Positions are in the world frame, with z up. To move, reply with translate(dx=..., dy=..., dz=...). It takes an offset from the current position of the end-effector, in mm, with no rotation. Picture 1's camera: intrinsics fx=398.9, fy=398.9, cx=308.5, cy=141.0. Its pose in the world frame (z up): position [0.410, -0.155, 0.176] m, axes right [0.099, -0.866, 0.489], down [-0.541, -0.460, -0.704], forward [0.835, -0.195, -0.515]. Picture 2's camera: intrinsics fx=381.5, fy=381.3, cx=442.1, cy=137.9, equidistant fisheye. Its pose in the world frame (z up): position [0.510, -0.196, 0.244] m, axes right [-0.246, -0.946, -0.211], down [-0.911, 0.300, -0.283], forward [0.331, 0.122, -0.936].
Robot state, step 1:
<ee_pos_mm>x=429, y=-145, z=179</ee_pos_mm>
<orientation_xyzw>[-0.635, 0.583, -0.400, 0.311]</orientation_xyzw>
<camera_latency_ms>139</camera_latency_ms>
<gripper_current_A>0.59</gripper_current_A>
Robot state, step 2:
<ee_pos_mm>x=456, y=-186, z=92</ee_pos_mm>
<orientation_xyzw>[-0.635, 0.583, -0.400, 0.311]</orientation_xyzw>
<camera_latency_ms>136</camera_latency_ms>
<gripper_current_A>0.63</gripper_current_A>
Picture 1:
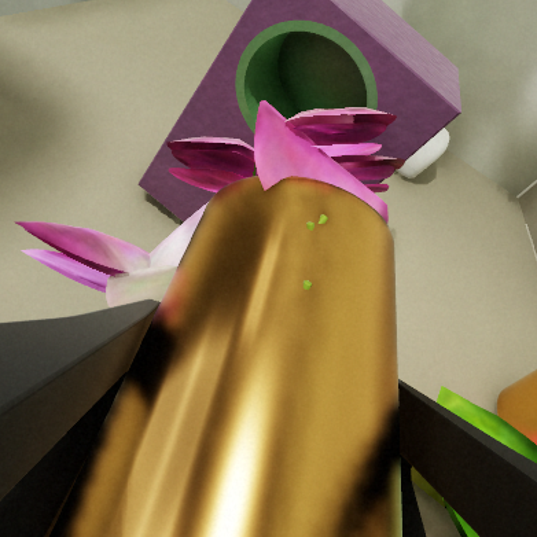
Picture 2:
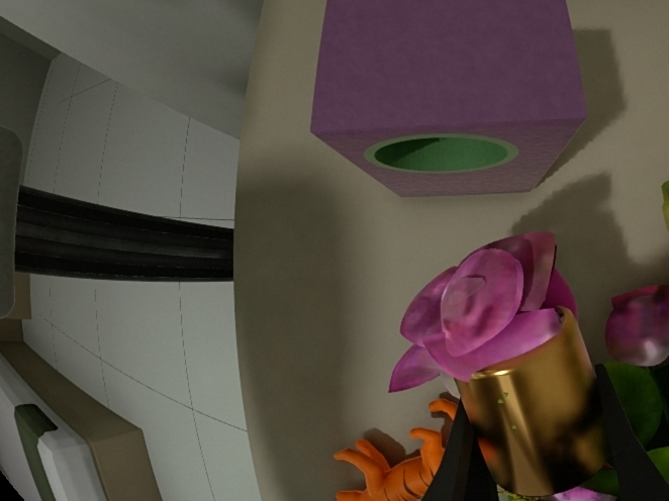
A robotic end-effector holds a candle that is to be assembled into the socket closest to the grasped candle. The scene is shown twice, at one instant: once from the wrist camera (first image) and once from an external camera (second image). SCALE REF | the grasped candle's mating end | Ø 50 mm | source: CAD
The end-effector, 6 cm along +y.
translate(dx=0, dy=60, dz=0)
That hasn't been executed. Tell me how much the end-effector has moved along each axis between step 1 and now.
x=27, y=-41, z=-87
